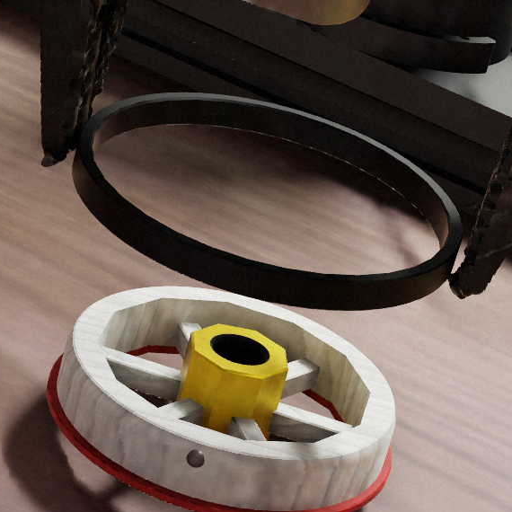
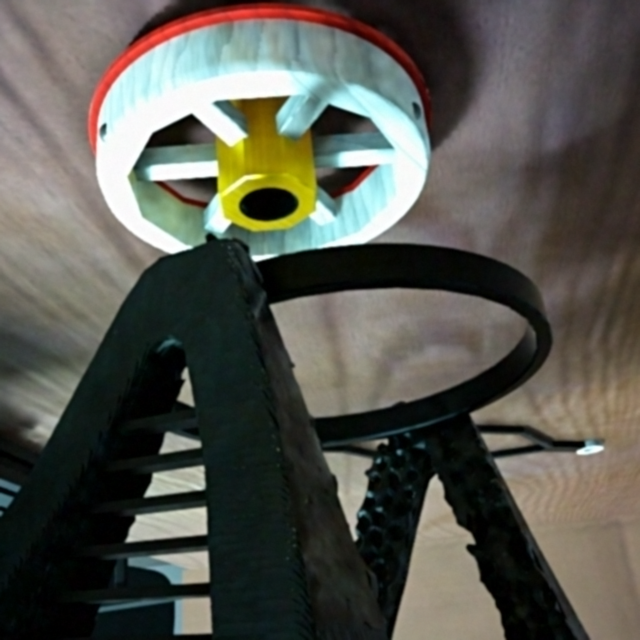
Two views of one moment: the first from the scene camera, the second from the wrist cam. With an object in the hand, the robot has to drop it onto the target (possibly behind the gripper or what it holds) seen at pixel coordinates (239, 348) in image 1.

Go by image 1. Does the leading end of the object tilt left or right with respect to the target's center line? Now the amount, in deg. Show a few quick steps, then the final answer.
Leading end at x=264, y=209
10 mm back along its center line: x=277, y=161
If it were straight, that would be at x=277, y=160
The difference has a component of 0.2 px right
At about 5.52 px/mm, that's 0.2 / 5.52 = 0.0 mm
Its back end leans asin(0.0 / 10) = 0° that way
So: 0 degrees
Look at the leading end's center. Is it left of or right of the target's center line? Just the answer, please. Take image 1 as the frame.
Left
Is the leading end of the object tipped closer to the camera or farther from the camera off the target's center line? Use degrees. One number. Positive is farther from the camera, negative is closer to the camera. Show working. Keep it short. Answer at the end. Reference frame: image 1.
If it were straight, the object would be seen about 67° from end-on
It's seen about 65° from end-on
Its back end leans 67 - 65 = 2° closer to the camera, so its leading end points farther from the camera
So: 2
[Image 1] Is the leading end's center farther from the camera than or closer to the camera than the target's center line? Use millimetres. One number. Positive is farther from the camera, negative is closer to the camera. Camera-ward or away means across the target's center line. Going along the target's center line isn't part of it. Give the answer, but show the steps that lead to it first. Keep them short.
Image 1: leading end at x=264, y=209, target at x=239, y=348
Image 2: leading end at x=337, y=352, target at x=268, y=205
Let g be the gap along the axis, d the offset away from image 1's camera, and s the offset to the right in image 1
s ≈ -2.6 mm
In image 1 it looks 25.8 mm out along the axis: 0.89 g + 0.45 d = 25.8
In image 2 it looks 10.0 mm across the axis (right is positive): -0.82 d - 0.57 s = 10.0
Solving: g = 34.2 mm, d = -10.4 mm
So: -10.4
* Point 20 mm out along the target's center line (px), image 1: x=265, y=258
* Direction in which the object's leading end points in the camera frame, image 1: [-0.24, 0.86, 0.45]
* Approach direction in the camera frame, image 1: [-0.24, 0.88, 0.42]
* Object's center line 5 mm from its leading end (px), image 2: x=340, y=379
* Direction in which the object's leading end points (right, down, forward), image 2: [-0.11, -0.89, 0.44]
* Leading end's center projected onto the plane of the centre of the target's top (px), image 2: x=318, y=190
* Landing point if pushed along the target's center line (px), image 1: x=220, y=369
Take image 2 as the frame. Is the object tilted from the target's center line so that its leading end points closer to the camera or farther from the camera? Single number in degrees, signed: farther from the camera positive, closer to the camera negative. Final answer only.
1
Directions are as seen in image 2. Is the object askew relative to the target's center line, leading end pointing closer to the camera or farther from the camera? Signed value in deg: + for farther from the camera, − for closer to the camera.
1
